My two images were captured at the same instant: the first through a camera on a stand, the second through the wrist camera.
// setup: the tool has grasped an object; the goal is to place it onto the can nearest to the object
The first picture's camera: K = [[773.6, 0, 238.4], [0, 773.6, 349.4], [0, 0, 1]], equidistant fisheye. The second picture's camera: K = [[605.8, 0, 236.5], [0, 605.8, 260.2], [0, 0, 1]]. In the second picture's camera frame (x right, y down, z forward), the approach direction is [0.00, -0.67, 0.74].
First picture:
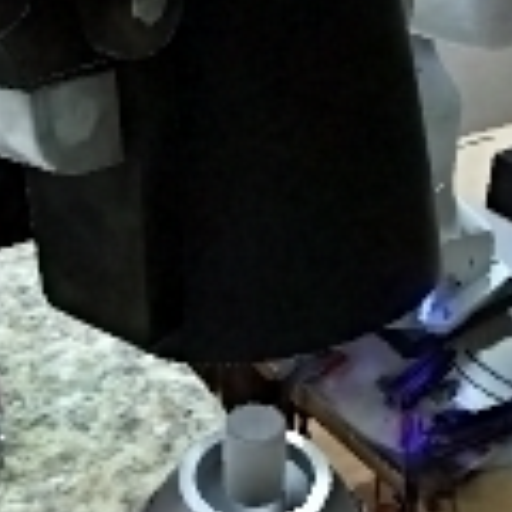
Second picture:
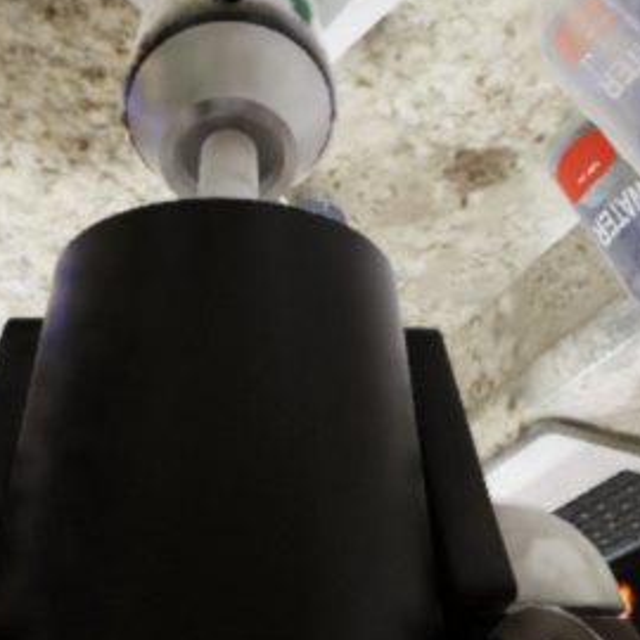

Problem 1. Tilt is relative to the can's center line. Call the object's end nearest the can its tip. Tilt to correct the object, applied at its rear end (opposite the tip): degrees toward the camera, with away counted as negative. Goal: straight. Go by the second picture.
16°

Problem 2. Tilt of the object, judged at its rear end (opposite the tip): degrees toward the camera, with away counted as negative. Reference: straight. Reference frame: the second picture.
-16°

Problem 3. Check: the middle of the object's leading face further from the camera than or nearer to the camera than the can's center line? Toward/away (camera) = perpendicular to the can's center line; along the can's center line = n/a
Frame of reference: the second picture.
nearer

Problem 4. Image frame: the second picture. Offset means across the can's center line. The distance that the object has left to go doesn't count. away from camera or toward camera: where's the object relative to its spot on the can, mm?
toward camera, 4.5 mm

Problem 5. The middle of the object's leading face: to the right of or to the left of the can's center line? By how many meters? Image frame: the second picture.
left, 0.0002 m

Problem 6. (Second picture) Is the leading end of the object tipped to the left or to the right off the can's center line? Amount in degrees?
right, 1°
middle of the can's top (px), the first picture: (255, 422)
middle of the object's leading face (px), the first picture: (281, 285)
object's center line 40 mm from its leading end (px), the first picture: (226, 33)
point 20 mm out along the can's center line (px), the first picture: (256, 333)
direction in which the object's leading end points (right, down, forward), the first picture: [0.21, 0.88, 0.43]
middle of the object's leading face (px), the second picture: (225, 298)
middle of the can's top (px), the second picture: (228, 200)
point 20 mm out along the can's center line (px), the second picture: (227, 269)
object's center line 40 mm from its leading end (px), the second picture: (215, 593)
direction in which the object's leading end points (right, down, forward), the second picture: [0.02, -0.85, 0.53]
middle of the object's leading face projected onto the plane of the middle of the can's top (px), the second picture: (227, 181)
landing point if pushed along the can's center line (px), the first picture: (276, 431)
